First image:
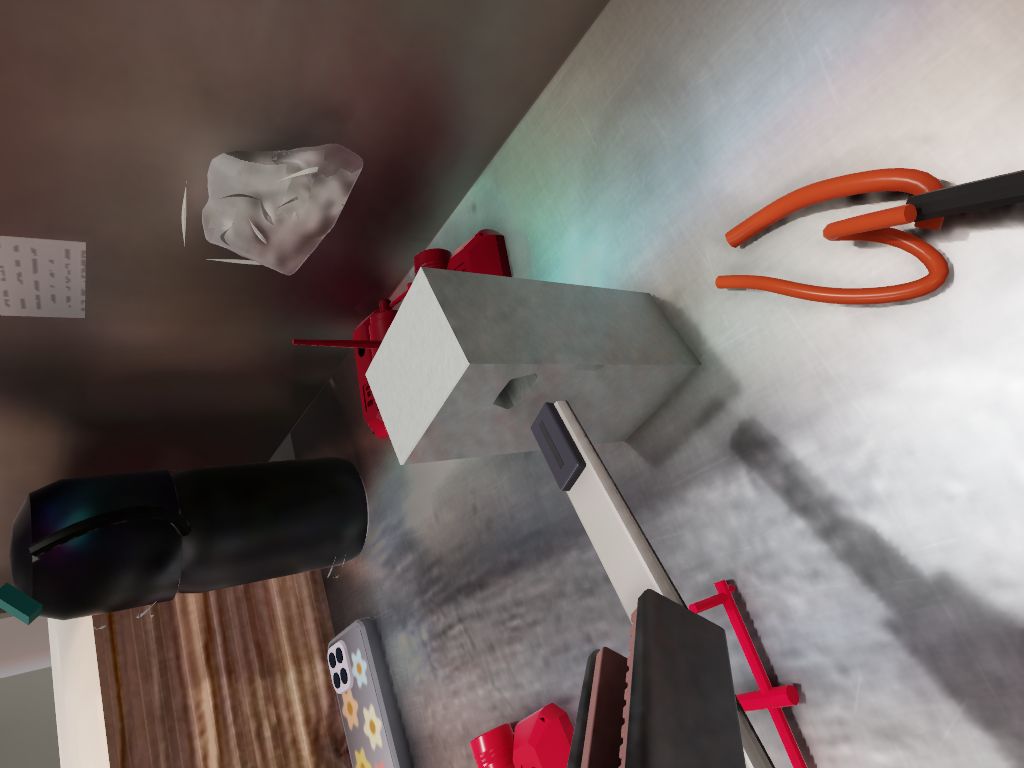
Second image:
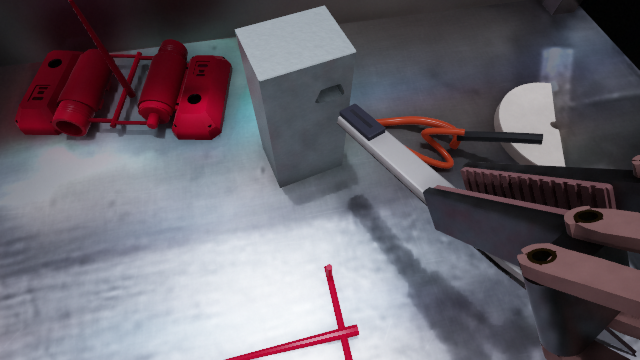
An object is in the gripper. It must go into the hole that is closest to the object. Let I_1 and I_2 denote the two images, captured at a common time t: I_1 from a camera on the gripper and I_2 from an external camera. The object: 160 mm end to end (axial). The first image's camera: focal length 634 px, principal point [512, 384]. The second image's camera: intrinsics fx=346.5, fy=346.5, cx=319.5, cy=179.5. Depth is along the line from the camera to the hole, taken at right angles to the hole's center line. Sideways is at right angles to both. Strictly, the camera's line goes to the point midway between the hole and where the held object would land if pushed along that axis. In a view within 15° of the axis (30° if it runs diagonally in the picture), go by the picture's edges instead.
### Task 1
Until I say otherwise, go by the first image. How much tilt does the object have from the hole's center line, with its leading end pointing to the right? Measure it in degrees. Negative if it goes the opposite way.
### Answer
1
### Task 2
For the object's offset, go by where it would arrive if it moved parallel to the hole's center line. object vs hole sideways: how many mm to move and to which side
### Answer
6 mm, left
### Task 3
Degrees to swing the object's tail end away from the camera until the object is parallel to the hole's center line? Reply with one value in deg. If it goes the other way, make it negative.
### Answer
15
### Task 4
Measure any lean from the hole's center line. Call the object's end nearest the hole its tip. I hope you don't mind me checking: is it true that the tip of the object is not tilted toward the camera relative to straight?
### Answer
Yes
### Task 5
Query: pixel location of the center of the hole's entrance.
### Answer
[513, 392]
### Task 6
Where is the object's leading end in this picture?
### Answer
[547, 416]
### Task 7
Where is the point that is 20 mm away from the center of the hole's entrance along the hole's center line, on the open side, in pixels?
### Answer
[539, 440]
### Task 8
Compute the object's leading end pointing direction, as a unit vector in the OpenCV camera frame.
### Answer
[-0.31, -0.64, 0.70]
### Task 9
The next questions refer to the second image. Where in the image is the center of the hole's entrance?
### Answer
[330, 93]
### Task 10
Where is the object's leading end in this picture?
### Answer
[346, 112]
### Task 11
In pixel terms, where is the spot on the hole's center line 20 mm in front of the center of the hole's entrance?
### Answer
[344, 118]
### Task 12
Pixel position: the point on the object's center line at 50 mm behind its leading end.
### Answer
[404, 162]
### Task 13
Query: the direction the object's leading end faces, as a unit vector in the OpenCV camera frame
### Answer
[-0.54, -0.62, 0.57]
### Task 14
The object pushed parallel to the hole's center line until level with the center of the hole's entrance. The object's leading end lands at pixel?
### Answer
[336, 95]
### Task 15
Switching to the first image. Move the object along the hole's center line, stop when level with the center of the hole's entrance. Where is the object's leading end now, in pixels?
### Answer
[529, 383]
